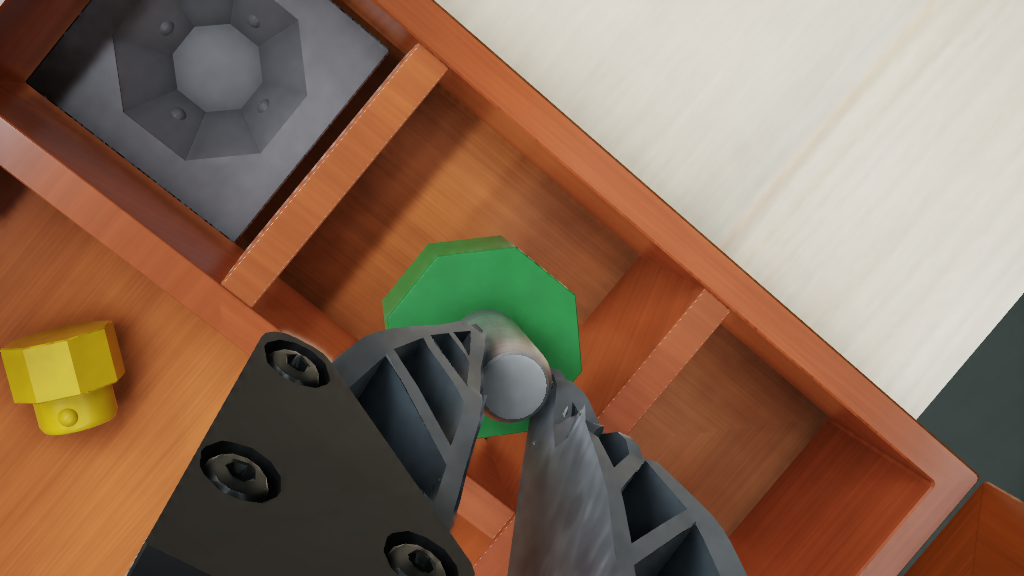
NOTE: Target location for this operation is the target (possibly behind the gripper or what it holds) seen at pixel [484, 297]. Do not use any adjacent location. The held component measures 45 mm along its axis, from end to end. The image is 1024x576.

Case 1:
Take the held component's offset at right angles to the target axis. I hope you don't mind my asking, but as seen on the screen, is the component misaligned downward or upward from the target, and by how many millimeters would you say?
Downward, 4 mm
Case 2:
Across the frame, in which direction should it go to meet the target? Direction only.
right
